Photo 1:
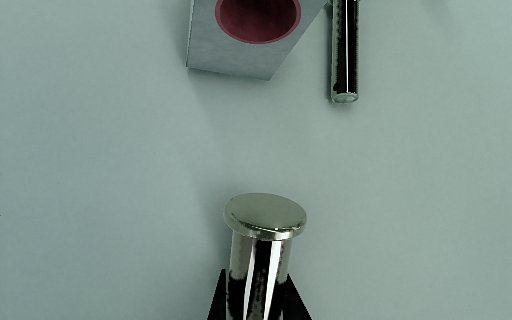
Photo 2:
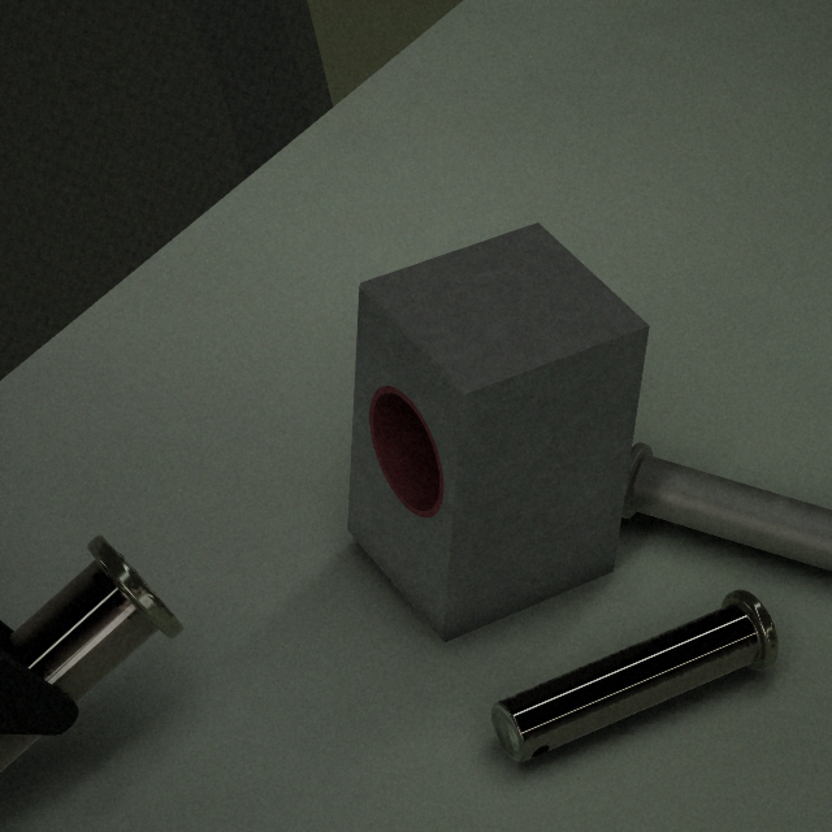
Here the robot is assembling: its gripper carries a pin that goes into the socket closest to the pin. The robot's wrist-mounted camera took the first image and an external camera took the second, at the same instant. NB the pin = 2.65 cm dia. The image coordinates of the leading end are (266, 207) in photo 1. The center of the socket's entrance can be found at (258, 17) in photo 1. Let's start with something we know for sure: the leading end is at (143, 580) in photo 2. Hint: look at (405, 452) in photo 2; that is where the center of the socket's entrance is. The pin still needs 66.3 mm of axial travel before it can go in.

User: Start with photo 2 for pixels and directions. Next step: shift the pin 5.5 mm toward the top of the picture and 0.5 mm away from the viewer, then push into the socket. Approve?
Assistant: No. Swing the pin's back end 21° toward the top of the picture and 20° toward the viewer, pivoting on its leading end. Then make that move, and push it straight in.
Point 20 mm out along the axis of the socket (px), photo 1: (257, 68)
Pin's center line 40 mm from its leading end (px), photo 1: (253, 310)
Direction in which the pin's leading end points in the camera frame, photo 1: [0.10, -0.96, -0.26]
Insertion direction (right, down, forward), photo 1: [0.01, -0.98, 0.22]
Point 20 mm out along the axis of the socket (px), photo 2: (326, 482)
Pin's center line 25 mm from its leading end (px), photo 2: (51, 662)
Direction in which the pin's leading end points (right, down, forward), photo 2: [0.74, -0.66, 0.11]
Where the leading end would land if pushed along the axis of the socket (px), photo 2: (415, 475)
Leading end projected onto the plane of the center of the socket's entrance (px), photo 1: (266, 26)

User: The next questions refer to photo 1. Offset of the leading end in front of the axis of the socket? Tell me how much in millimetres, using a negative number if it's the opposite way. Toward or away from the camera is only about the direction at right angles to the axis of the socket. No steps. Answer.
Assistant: -4.6
